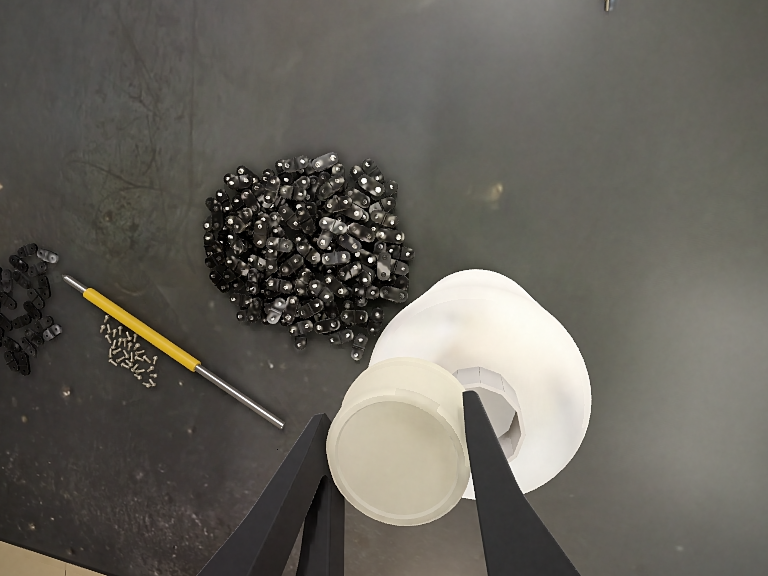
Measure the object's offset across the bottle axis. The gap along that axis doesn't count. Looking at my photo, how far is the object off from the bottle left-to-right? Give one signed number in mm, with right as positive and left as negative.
-21.8 mm

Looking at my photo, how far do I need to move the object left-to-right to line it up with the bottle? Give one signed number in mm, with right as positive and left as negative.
+21.8 mm

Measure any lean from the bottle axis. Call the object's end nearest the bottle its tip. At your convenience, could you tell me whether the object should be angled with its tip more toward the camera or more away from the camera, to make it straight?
Away

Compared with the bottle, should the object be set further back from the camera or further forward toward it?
Further back

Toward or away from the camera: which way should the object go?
Away from the camera

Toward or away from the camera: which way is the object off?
Toward the camera
